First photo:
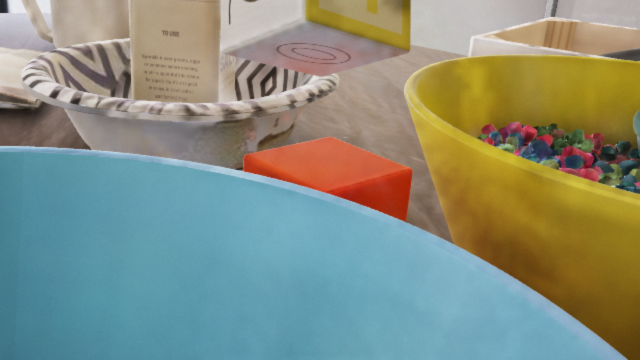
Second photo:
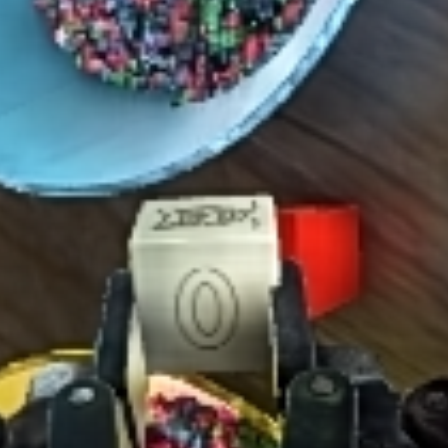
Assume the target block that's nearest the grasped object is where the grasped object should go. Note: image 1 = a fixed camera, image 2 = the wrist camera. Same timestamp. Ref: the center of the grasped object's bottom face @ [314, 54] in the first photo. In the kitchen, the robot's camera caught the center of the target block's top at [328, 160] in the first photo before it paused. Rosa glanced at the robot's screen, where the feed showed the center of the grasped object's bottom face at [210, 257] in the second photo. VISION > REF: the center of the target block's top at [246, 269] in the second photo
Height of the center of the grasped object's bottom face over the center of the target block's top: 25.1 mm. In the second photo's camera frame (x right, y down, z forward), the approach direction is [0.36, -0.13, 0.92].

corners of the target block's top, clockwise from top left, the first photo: [241, 153], [331, 134], [415, 168], [324, 194]
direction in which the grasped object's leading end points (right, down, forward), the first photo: [-0.02, 1.00, -0.09]
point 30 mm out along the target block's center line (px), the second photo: [196, 283]
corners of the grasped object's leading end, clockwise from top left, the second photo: [142, 199], [272, 193], [276, 313], [152, 319]
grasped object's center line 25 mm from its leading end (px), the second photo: [207, 300]
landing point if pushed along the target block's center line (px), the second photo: [251, 249]
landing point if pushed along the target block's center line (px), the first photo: [306, 163]

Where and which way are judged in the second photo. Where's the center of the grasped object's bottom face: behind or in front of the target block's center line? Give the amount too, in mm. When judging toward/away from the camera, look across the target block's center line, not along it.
in front, 2.7 mm

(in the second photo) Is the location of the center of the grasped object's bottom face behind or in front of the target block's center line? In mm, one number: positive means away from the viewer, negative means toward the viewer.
-2.7

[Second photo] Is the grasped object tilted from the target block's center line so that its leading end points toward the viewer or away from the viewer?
away

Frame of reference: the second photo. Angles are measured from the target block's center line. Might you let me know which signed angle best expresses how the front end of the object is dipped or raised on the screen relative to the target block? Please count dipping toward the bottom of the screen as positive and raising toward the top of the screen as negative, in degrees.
-20°

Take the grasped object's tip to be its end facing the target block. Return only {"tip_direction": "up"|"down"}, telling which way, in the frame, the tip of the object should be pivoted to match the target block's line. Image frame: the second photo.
{"tip_direction": "down"}

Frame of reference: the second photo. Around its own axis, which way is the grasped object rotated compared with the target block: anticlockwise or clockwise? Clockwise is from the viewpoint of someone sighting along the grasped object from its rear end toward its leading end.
clockwise
